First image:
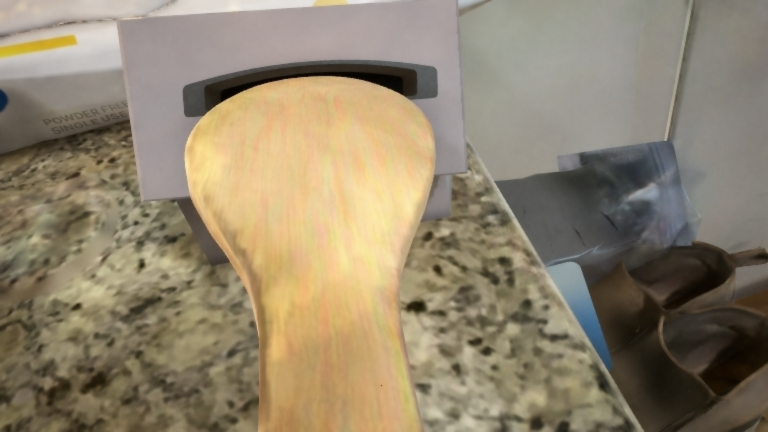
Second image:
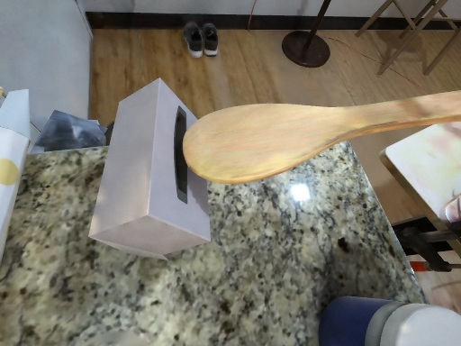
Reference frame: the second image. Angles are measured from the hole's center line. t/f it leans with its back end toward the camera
false
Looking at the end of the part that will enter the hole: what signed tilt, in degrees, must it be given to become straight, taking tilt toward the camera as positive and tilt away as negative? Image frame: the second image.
-16°
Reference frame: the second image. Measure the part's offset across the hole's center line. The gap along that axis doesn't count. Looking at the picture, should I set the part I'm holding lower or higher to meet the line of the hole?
higher
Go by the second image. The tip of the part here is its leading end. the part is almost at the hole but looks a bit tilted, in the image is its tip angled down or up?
its tip is angled up.
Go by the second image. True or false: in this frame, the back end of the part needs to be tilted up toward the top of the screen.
True
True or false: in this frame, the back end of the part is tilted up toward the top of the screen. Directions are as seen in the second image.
False
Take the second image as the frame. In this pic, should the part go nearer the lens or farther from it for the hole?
Farther
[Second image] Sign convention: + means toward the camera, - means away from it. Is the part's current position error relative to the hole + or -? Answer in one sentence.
The error is +.
